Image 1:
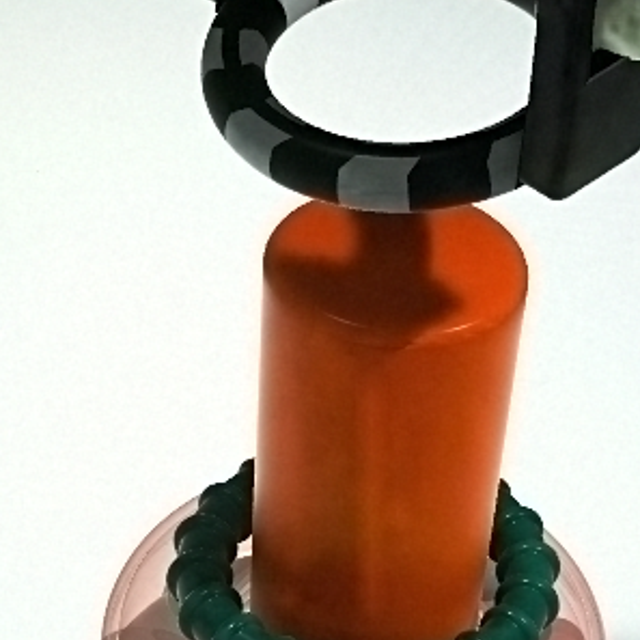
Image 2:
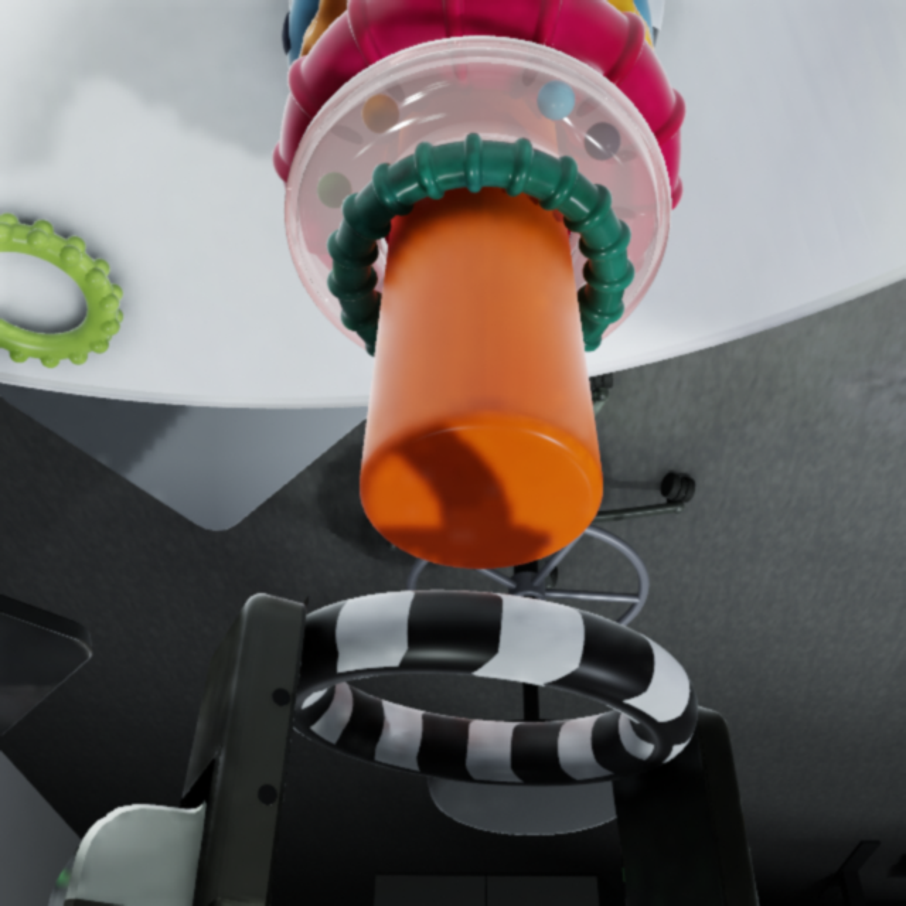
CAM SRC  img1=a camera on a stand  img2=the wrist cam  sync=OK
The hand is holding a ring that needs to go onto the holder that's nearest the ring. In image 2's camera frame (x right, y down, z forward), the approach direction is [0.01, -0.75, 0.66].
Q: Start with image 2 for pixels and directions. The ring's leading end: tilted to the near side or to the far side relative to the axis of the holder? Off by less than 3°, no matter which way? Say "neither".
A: Near side

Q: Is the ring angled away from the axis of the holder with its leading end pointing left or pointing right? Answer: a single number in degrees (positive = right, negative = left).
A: 5

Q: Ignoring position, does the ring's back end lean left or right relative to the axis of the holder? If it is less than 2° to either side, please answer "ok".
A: Left

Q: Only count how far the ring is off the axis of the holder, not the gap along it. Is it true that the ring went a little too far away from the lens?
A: No

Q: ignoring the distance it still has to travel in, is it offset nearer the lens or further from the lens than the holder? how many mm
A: nearer the lens, 1 mm

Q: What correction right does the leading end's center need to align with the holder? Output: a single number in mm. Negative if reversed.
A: 0
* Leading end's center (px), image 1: (412, 86)
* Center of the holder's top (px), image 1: (397, 251)
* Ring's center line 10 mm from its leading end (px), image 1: (408, 33)
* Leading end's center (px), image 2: (480, 665)
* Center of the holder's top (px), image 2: (480, 508)
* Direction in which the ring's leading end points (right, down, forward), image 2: [0.09, -0.85, 0.52]
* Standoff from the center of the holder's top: 29 mm
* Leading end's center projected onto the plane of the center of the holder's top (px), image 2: (478, 505)
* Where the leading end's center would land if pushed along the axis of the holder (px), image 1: (396, 248)

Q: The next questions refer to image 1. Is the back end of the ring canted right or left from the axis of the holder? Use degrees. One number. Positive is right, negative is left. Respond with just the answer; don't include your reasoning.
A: -7

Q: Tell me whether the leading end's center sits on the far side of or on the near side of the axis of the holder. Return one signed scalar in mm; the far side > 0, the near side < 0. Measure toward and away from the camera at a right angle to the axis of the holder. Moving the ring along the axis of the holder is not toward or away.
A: 1
